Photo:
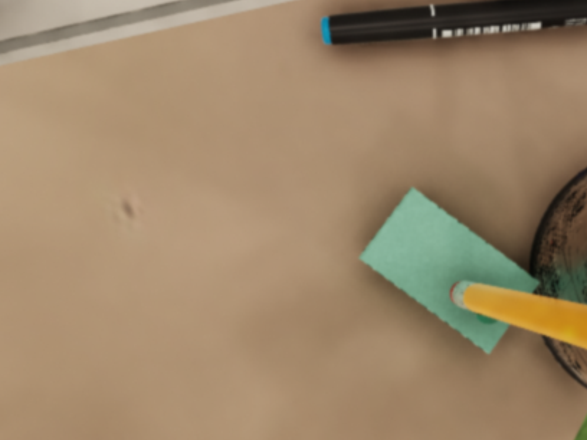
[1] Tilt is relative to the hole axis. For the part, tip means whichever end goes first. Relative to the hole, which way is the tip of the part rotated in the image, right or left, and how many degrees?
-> Left, 9 degrees
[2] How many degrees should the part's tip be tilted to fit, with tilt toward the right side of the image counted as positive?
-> 9°
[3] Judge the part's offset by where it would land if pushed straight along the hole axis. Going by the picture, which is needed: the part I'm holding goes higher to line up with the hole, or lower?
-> lower
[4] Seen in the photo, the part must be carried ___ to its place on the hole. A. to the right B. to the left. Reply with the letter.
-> A
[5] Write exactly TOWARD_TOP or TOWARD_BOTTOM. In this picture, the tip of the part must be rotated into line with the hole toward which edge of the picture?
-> TOWARD_TOP
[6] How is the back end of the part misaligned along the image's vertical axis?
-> Tilted up
